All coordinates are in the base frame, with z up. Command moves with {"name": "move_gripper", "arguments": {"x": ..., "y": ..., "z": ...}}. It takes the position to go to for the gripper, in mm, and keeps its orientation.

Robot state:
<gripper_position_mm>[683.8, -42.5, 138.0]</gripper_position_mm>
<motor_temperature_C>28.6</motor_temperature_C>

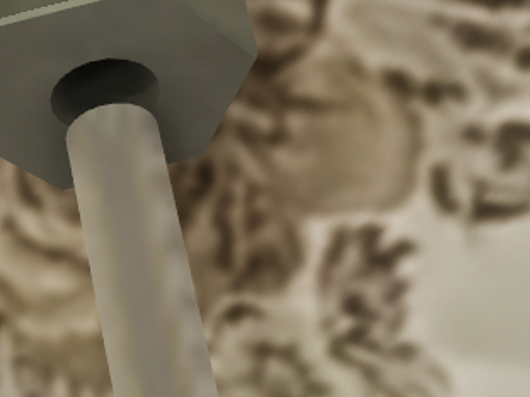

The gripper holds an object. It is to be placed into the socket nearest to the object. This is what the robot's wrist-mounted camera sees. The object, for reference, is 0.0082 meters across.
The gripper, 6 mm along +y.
{"name": "move_gripper", "arguments": {"x": 683.8, "y": -36.5, "z": 138.0}}
